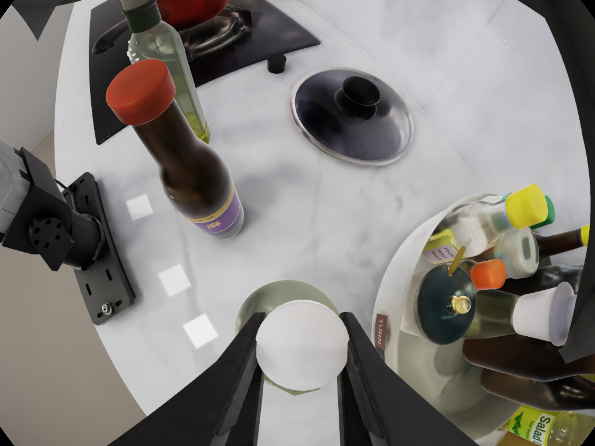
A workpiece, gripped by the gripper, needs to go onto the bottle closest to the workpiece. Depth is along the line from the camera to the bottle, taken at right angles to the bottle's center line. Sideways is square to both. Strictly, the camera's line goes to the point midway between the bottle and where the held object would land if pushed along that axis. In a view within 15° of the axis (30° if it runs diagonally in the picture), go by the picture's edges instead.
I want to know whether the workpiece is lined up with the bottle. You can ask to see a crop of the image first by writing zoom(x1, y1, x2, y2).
zoom(180, 220, 380, 420)
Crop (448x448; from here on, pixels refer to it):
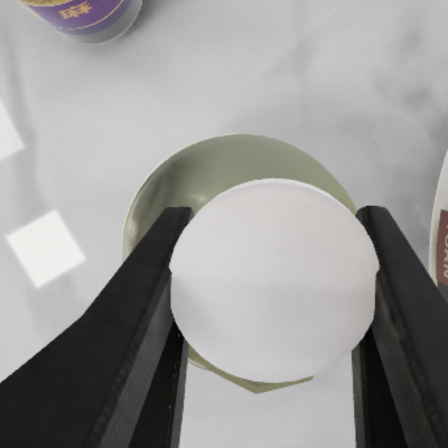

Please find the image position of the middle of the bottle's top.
(268, 329)

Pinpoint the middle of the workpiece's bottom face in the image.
(274, 271)

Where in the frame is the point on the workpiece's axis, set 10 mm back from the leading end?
(274, 287)

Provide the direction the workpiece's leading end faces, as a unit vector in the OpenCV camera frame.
[0.01, 0.24, 0.97]

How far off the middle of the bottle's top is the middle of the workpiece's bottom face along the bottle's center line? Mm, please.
4.8 mm

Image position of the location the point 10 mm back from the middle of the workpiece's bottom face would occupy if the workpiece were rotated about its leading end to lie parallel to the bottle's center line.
(282, 286)

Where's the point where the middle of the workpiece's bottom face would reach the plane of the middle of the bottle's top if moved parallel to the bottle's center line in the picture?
(270, 265)

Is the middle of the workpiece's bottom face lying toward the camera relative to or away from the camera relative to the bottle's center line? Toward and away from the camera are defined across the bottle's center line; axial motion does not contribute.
toward

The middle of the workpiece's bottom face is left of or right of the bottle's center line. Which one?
right

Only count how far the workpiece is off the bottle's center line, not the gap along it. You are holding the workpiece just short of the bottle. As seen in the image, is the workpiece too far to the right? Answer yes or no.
Yes

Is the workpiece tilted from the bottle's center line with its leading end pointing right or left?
right

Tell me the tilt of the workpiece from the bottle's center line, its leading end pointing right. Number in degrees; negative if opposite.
6
